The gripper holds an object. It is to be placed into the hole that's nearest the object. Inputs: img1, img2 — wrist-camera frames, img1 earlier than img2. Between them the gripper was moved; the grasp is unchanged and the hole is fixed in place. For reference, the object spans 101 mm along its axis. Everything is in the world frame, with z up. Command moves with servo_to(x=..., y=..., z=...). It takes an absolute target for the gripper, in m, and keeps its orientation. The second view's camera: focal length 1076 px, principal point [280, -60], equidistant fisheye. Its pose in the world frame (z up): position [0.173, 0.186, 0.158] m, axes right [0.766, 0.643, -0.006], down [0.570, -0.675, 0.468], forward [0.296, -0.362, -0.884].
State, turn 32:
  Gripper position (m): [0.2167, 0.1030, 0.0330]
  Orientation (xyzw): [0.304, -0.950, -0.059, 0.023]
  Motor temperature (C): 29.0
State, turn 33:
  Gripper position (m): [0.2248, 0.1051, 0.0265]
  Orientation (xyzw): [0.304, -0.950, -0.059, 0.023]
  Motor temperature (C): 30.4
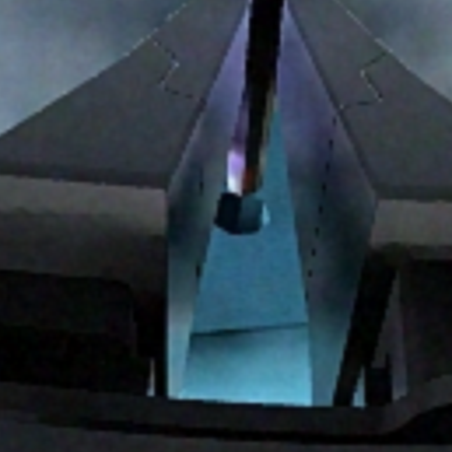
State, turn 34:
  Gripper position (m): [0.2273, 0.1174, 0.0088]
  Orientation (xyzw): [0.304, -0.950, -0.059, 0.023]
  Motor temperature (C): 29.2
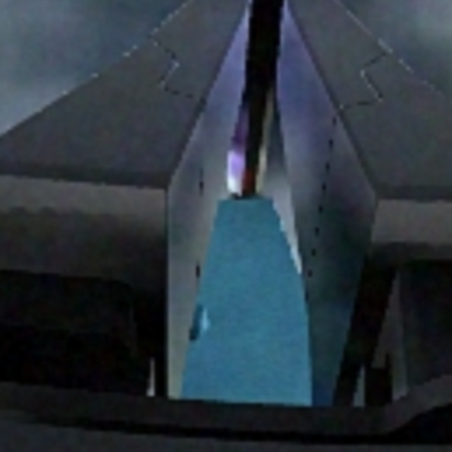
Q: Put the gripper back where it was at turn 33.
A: servo_to(x=0.2248, y=0.1051, z=0.0265)

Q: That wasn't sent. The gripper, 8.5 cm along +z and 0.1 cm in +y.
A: servo_to(x=0.2273, y=0.1184, z=0.0938)
